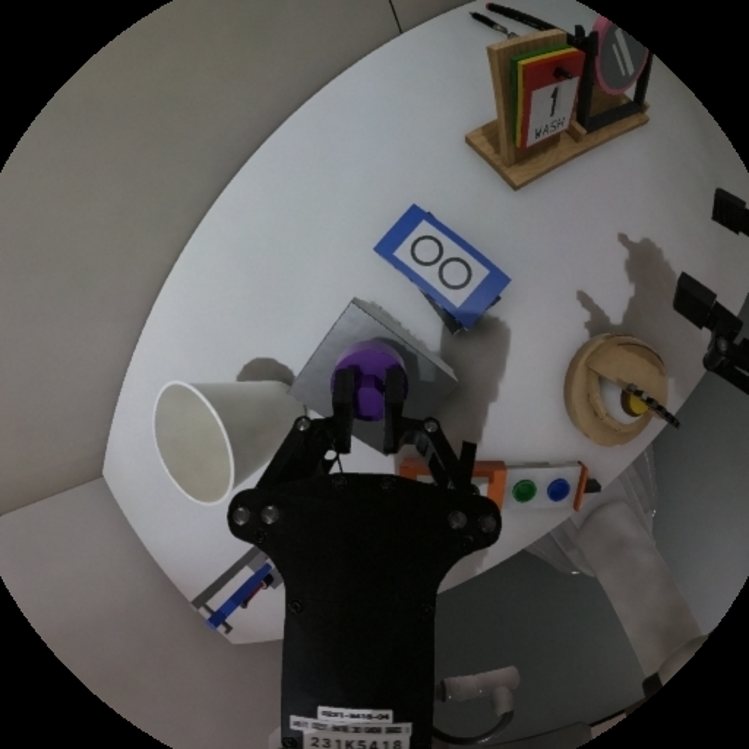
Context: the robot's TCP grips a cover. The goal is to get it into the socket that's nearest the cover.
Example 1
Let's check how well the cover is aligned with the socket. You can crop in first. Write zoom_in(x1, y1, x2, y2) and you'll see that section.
zoom_in(280, 220, 490, 430)
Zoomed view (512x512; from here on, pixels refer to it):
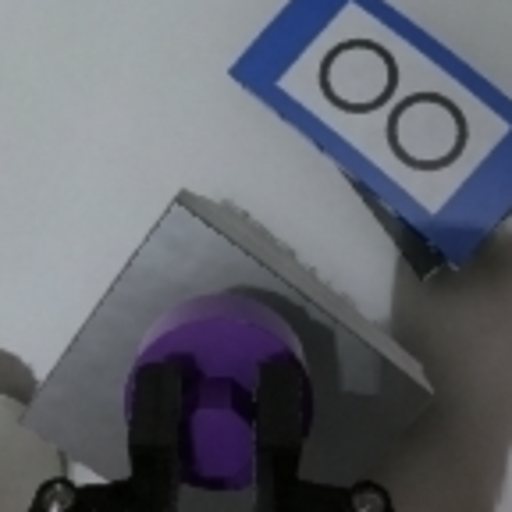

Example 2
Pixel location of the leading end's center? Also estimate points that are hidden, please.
(220, 375)

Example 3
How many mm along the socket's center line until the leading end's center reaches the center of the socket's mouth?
26.0 mm

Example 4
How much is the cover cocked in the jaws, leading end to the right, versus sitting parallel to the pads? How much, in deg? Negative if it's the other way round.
0.0

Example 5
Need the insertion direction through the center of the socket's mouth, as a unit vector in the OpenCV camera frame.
[0.02, -0.39, 0.92]

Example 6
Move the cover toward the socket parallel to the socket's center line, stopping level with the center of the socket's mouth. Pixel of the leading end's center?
(223, 336)

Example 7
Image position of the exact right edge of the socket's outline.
(293, 433)

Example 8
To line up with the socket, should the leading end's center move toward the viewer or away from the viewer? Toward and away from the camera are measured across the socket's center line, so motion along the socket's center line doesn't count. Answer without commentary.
Away

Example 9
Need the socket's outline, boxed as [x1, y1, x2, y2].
[142, 357, 293, 492]

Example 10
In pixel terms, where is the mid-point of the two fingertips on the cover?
(218, 396)

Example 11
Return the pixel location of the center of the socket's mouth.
(217, 427)

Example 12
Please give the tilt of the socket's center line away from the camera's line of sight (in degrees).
26.9

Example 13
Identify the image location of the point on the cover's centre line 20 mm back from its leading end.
(218, 414)

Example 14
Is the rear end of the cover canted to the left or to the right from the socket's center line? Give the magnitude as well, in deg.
0.2° right

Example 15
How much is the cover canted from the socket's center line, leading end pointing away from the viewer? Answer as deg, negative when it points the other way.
0.6

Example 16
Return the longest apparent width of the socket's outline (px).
151

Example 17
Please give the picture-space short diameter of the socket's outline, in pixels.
135

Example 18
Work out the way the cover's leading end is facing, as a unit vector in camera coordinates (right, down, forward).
[0.01, -0.38, 0.93]
